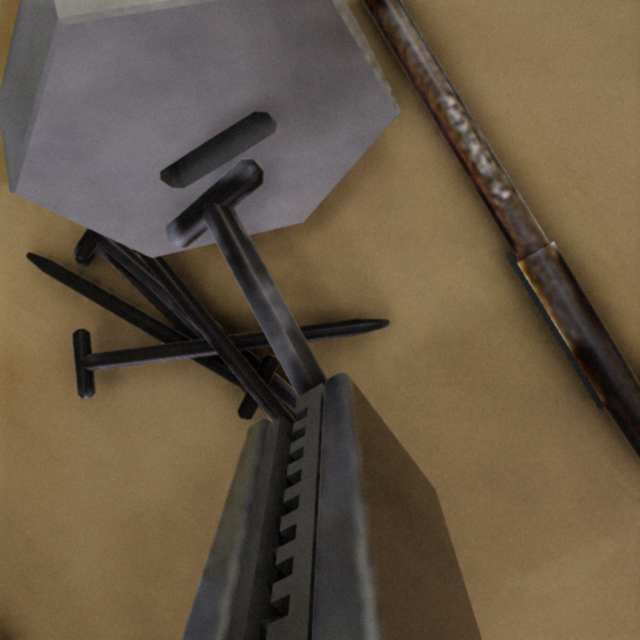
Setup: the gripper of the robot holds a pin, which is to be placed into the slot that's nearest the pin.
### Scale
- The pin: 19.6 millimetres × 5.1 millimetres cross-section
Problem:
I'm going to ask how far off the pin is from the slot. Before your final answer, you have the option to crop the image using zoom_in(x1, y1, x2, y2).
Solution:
zoom_in(0, 10, 390, 400)
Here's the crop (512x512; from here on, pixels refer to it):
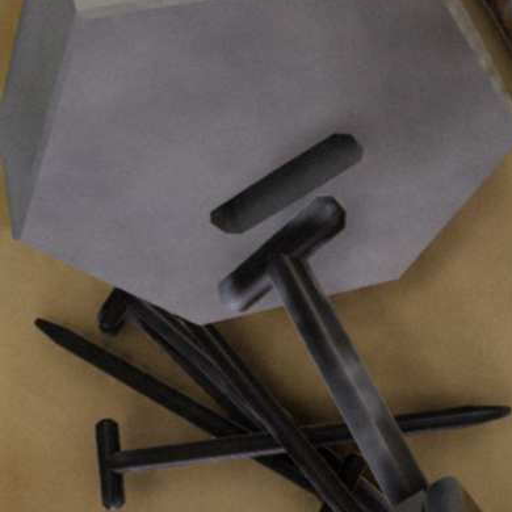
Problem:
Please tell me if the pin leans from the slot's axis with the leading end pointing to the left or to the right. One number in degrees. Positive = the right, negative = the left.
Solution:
-11
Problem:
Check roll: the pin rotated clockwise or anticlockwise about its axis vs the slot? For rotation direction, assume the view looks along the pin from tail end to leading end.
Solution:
Anticlockwise
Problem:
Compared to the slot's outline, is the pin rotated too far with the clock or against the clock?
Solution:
against
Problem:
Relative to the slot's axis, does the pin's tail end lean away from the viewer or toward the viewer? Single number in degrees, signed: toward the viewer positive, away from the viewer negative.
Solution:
-9
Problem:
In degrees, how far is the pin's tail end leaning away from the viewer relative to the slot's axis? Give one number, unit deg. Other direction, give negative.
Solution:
9
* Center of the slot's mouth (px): (285, 186)
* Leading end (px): (272, 239)
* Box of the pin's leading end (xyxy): [207, 184, 340, 287]
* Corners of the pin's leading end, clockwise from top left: (207, 284), (318, 184), (340, 191), (231, 287)
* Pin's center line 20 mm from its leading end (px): (348, 381)
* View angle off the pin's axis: 64°
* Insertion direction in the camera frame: [-0.31, -0.88, 0.36]
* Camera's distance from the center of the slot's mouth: 10.2 cm
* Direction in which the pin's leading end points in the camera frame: [-0.48, -0.86, 0.19]
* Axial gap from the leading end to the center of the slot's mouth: 6.9 mm
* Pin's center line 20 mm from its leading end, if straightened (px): (315, 384)
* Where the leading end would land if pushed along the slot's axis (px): (258, 194)
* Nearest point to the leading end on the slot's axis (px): (299, 230)
